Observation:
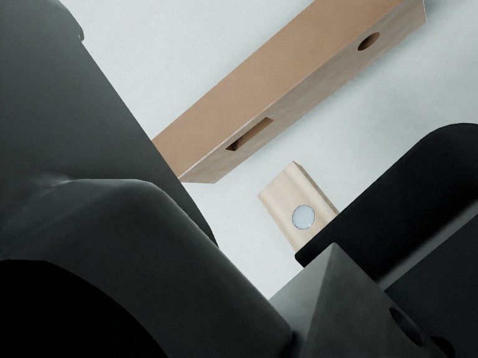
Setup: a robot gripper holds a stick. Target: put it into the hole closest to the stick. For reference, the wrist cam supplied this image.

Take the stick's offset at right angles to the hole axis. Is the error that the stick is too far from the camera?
No
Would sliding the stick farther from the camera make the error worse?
No
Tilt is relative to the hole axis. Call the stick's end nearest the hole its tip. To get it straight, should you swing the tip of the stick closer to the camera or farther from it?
closer
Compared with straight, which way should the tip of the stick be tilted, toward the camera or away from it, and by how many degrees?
Toward the camera, 19°
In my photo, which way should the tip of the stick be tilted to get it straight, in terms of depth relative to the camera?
Toward the camera
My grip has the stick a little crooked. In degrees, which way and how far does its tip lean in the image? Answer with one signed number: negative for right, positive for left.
4°
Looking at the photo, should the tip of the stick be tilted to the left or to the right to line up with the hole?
To the right.
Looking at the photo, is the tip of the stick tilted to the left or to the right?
To the left.
